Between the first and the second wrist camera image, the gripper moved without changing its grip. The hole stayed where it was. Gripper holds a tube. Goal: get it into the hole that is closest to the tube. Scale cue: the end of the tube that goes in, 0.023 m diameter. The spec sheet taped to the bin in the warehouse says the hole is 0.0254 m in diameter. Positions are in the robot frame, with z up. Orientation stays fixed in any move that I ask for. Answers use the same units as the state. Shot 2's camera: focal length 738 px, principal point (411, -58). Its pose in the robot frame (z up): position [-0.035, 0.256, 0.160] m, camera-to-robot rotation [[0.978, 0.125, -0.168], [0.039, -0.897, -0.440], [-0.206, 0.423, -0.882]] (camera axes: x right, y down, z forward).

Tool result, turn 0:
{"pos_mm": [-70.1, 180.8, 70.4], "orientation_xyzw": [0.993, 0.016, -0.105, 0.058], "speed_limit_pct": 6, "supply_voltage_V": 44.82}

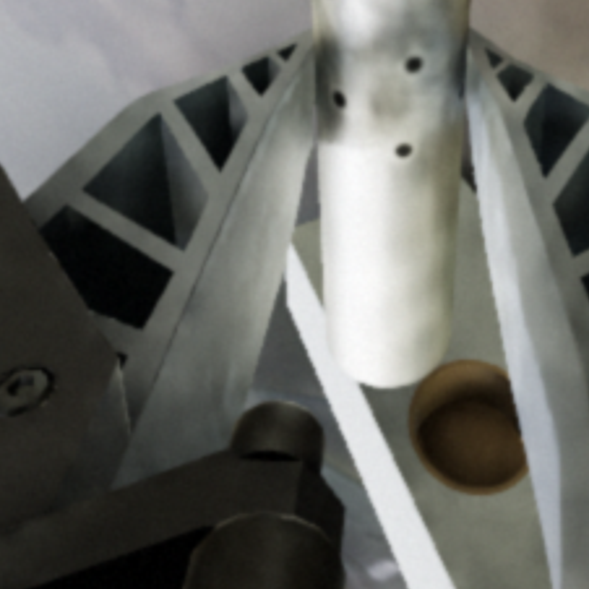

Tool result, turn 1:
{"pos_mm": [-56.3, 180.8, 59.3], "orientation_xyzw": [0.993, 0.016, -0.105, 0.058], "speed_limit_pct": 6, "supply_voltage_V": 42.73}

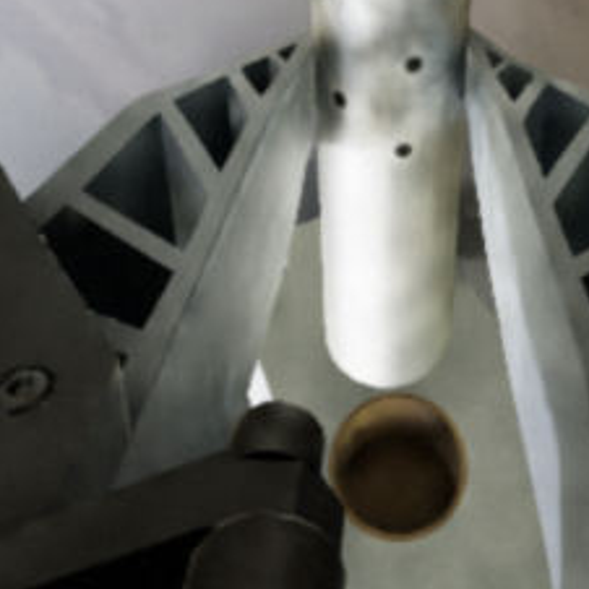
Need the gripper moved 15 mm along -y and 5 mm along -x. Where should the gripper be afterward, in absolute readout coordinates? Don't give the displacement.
[-61.3, 165.8, 59.3]
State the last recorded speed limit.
6%
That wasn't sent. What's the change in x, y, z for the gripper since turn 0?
[13.8, 0.0, -11.1]
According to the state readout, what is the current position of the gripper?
[-56.3, 180.8, 59.3]
